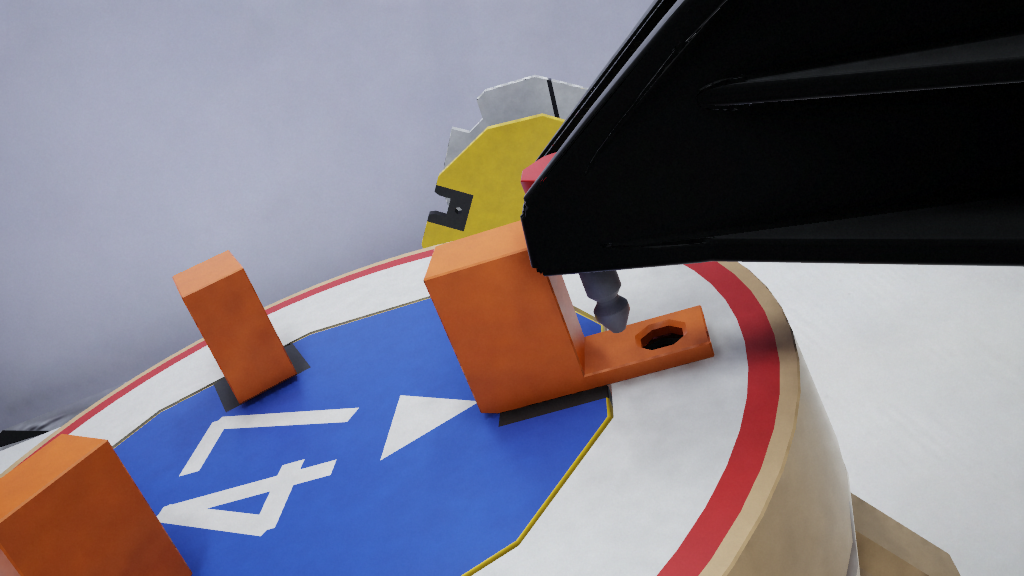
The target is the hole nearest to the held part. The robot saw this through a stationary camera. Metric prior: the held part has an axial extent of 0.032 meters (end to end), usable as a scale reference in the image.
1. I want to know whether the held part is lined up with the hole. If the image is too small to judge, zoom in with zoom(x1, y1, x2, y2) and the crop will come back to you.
zoom(550, 230, 720, 400)
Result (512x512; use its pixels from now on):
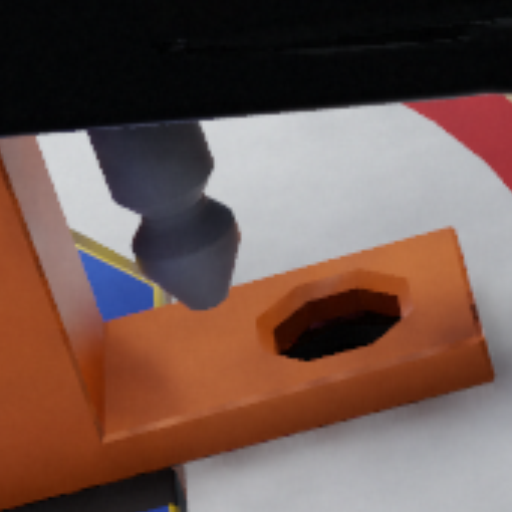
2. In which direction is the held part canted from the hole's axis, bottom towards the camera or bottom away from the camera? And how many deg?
0°
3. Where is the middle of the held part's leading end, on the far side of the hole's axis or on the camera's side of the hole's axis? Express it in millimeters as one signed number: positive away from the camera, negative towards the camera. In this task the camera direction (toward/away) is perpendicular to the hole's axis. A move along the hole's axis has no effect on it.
-5
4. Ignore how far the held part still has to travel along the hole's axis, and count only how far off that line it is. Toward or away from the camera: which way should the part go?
Away from the camera
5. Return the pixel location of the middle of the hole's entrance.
(334, 315)
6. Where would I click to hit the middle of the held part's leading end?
(209, 302)
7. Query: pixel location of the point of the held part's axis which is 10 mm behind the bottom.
(152, 151)
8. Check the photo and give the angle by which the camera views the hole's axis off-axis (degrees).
62
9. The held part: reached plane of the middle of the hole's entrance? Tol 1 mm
no
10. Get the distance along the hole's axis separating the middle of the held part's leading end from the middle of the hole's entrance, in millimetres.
6
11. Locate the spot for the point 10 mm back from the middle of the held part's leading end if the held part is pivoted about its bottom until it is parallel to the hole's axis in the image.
(156, 149)
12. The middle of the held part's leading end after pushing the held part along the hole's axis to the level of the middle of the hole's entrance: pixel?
(238, 387)
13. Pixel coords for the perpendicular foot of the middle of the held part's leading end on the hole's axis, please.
(306, 231)
